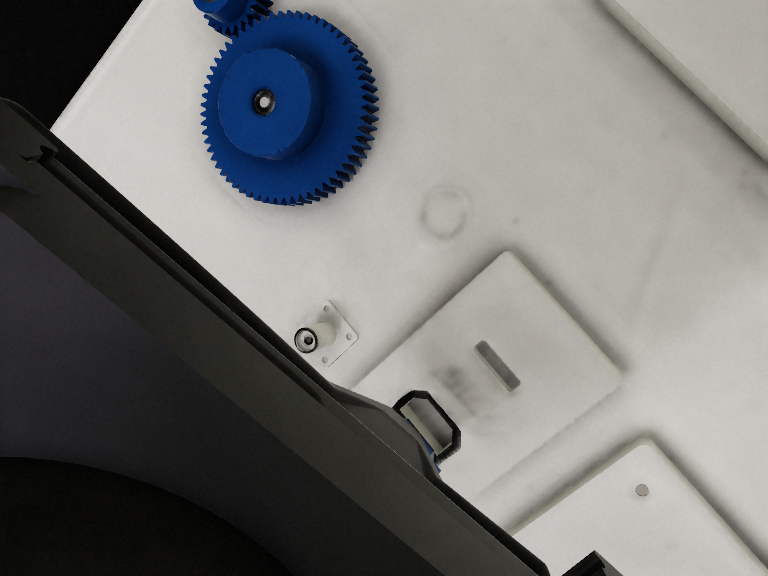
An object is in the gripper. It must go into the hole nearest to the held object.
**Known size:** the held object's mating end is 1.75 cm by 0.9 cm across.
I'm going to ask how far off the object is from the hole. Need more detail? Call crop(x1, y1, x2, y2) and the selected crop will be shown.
crop(360, 380, 490, 510)
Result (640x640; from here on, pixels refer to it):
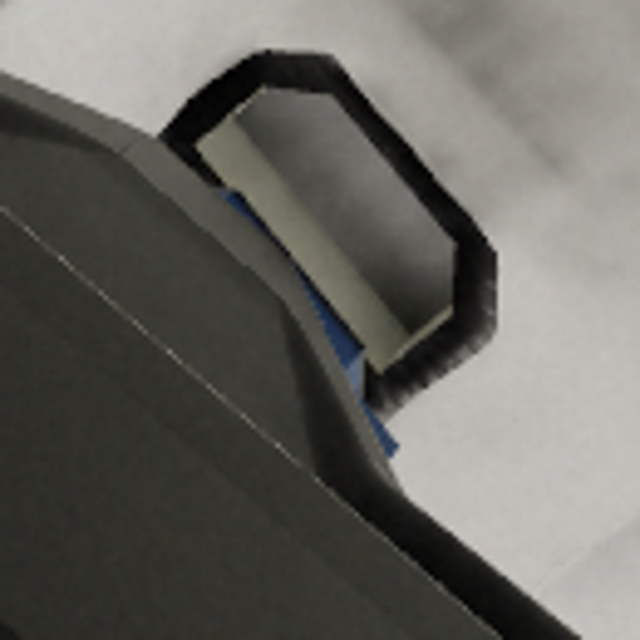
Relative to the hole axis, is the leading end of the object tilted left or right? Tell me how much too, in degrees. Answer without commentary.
4° left
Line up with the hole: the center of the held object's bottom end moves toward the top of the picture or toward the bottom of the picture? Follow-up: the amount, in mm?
0.1 mm up
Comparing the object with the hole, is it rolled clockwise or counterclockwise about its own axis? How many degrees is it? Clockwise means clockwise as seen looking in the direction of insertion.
0°
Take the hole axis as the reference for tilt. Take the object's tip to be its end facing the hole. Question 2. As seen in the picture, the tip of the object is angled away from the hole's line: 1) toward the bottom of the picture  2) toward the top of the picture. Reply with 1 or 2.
1
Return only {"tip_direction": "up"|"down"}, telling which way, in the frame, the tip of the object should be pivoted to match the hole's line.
{"tip_direction": "up"}
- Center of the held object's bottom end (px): [243, 316]
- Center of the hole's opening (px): [337, 216]
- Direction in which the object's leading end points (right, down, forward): [0.29, 0.02, 0.96]
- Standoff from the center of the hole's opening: 20.7 mm
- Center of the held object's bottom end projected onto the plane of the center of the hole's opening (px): [346, 218]
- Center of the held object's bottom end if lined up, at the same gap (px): [234, 313]
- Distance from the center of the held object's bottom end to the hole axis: 0.6 mm
